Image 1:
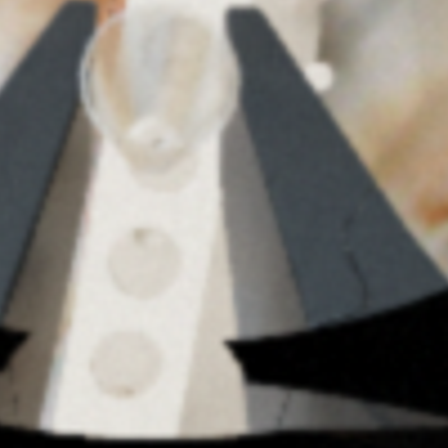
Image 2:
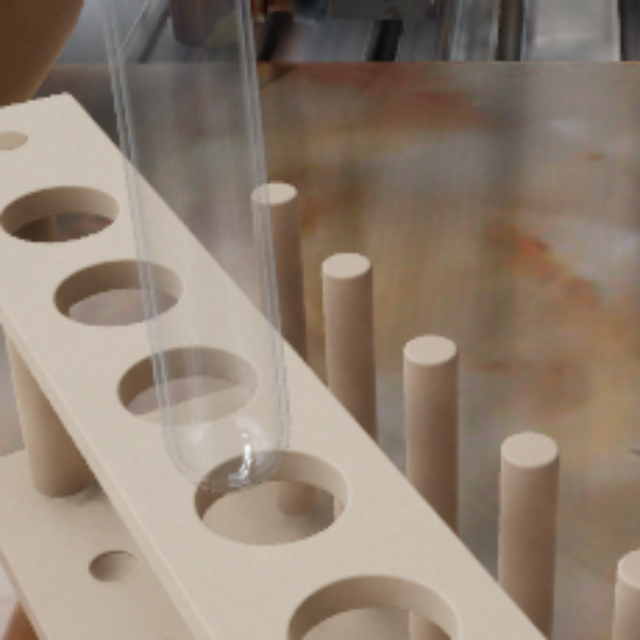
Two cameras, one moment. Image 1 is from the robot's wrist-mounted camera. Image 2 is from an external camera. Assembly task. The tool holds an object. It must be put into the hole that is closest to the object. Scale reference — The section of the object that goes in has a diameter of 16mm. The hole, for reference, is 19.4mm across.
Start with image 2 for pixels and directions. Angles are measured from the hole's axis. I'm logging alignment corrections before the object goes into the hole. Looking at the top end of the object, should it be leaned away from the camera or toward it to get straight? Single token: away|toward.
toward
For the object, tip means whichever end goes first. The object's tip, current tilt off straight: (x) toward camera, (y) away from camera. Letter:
x
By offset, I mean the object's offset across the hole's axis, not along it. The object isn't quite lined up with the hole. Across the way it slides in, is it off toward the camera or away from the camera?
away
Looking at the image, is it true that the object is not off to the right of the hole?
Yes
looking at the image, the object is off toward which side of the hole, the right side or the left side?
the left side
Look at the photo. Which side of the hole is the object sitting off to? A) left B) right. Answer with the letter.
A
